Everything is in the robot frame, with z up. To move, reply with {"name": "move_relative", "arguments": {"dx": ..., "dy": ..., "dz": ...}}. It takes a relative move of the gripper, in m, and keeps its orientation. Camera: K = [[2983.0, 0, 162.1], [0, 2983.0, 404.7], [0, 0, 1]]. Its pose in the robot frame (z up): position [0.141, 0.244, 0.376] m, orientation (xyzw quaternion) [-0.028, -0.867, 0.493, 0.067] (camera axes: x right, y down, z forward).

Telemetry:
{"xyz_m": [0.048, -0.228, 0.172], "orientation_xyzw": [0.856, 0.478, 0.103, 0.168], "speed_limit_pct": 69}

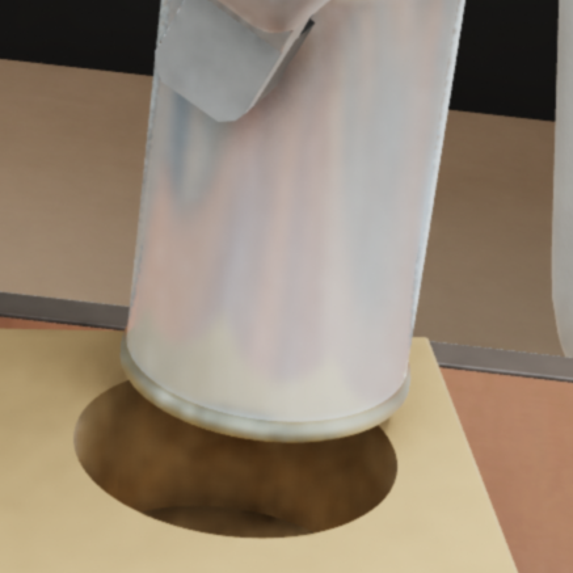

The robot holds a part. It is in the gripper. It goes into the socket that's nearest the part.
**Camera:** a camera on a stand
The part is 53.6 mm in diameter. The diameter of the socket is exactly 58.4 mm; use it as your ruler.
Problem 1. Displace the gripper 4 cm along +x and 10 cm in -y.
{"name": "move_relative", "arguments": {"dx": 0.040, "dy": -0.100, "dz": 0.000}}
